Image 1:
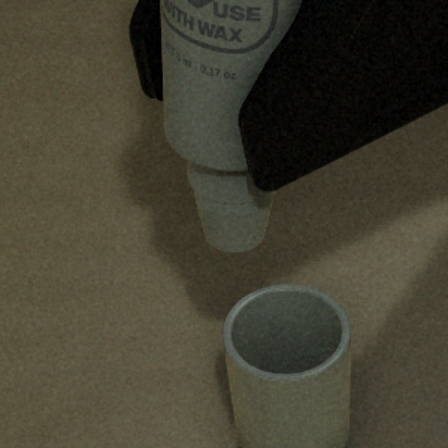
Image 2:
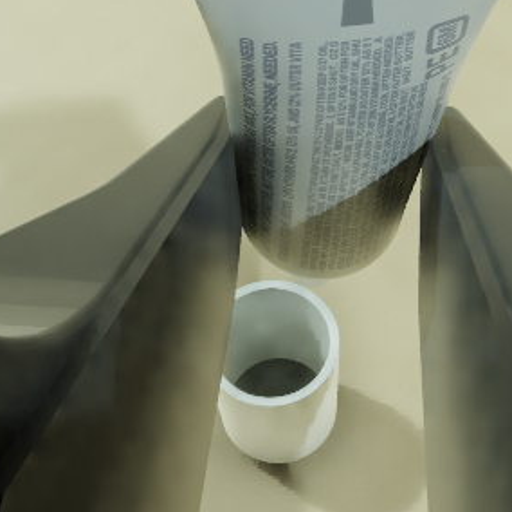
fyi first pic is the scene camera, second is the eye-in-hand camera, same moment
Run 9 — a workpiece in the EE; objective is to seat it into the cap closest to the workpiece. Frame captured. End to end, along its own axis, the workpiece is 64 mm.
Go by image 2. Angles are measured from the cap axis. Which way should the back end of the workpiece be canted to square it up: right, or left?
It should be canted left.
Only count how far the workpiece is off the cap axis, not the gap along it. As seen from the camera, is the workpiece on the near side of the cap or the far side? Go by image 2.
far
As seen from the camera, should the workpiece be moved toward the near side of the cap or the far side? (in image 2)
near
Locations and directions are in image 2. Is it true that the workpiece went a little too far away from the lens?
Yes
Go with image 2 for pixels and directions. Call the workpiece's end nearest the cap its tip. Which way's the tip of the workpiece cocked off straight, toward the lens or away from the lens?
Away
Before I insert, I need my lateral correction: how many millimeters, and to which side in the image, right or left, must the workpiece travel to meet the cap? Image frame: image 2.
5.0 mm, left
